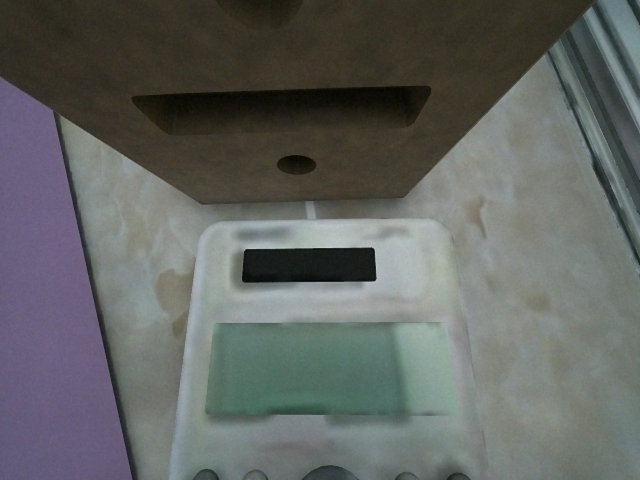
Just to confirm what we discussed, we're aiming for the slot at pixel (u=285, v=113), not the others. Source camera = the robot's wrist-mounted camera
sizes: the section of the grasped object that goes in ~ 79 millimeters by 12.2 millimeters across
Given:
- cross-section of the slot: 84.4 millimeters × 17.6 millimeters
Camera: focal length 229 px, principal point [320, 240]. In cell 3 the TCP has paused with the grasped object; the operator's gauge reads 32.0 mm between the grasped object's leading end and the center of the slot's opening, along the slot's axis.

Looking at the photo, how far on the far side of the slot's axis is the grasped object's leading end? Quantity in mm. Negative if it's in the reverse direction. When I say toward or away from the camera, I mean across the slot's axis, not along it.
11
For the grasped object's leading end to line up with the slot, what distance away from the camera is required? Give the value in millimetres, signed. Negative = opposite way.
-11
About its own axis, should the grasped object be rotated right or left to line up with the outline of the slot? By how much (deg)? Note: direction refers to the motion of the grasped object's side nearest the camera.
Right, 1 degree
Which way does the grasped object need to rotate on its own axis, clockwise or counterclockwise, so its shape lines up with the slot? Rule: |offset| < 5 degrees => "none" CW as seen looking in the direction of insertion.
none
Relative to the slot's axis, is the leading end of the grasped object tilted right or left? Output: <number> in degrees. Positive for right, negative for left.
2
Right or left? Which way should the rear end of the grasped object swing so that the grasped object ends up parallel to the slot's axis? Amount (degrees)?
Right, 2 degrees
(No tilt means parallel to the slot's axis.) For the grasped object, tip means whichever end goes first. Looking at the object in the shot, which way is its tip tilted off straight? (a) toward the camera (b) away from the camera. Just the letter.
b
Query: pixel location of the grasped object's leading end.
[323, 223]
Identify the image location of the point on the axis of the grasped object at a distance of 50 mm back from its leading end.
[325, 392]
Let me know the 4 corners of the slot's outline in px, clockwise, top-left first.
[124, 95], [436, 84], [411, 127], [167, 136]
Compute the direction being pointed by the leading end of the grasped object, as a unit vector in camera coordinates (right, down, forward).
[-0.01, -0.97, 0.24]
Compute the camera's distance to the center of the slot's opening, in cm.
8.1 cm
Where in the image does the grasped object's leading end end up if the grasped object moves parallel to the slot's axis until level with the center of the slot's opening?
[320, 136]
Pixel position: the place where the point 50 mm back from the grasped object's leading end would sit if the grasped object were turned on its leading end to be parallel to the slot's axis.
[329, 387]
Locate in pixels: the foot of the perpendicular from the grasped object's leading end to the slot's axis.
[285, 213]
